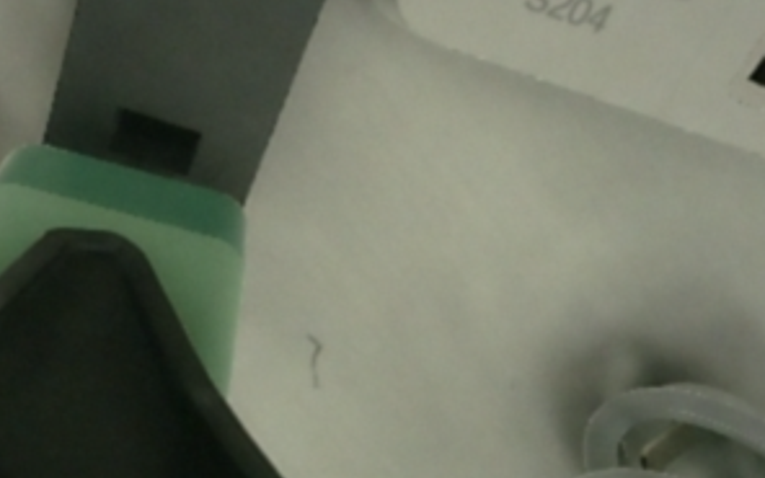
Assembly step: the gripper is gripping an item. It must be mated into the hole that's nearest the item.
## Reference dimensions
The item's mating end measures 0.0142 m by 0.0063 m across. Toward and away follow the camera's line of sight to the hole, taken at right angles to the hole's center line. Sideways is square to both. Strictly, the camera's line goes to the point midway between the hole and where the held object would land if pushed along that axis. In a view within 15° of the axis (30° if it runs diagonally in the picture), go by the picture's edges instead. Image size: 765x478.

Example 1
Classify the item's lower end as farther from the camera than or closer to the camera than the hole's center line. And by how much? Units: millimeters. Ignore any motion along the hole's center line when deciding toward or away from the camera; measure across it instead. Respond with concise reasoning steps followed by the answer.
Leading end at (135, 174), hole at (152, 141)
Gap along the axis ≈ 3.1 mm
Pushed straight in, it lands at (137, 169)
Its miss has a component of 31.4 px farther from the camera
Scale that way ≈ 4.86 px/mm
Offset = 31.4 / 4.86 = 6.5 mm
So: farther, 6.5 mm
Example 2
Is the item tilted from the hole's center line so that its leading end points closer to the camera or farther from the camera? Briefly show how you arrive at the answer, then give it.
If it were straight, the item would be seen about 21° from end-on
It's seen about 35° from end-on
Its rear end leans 35 - 21 = 14° farther from the camera, so its leading end points closer to the camera
So: closer
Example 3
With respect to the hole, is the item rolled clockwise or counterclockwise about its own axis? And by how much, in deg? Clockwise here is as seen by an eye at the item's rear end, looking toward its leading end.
counterclockwise, 3°
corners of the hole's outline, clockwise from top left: (117, 105), (202, 133), (187, 176), (104, 149)
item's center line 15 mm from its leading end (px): (119, 221)
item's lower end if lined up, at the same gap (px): (150, 146)
